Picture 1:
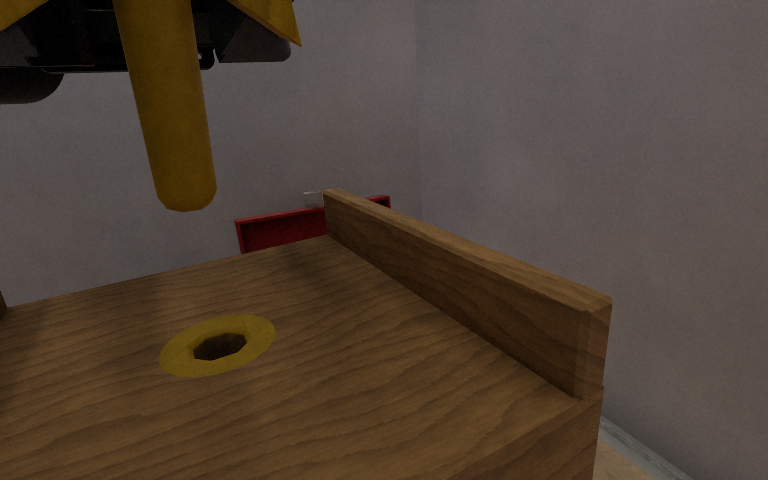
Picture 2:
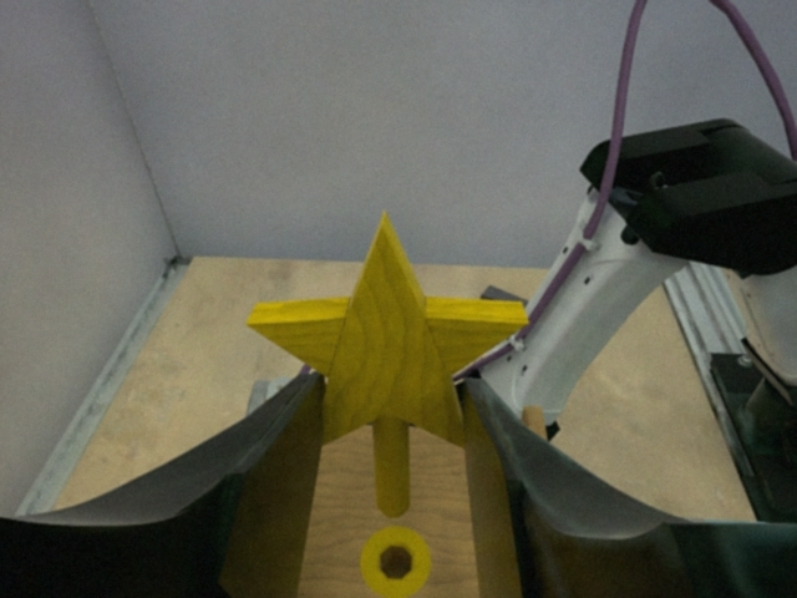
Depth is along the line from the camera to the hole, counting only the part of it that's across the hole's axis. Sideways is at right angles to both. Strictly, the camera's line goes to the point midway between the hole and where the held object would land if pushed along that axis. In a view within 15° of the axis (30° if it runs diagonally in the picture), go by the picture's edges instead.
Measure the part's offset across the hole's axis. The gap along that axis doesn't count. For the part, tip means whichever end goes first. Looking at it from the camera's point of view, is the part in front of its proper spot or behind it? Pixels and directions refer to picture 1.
front
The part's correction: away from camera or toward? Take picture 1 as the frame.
Away from the camera.
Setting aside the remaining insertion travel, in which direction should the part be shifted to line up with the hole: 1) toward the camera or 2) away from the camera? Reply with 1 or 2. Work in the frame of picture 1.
2
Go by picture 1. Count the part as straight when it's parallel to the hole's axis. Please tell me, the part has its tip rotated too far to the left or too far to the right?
Too far to the left.
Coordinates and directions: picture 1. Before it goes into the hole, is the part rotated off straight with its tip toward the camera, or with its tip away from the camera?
It's rotated with its tip away from the camera.
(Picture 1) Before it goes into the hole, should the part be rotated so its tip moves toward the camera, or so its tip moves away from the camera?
It should be rotated so its tip moves toward the camera.
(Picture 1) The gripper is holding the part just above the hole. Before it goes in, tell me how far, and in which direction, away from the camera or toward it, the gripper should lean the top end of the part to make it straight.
15 degrees, away from the camera
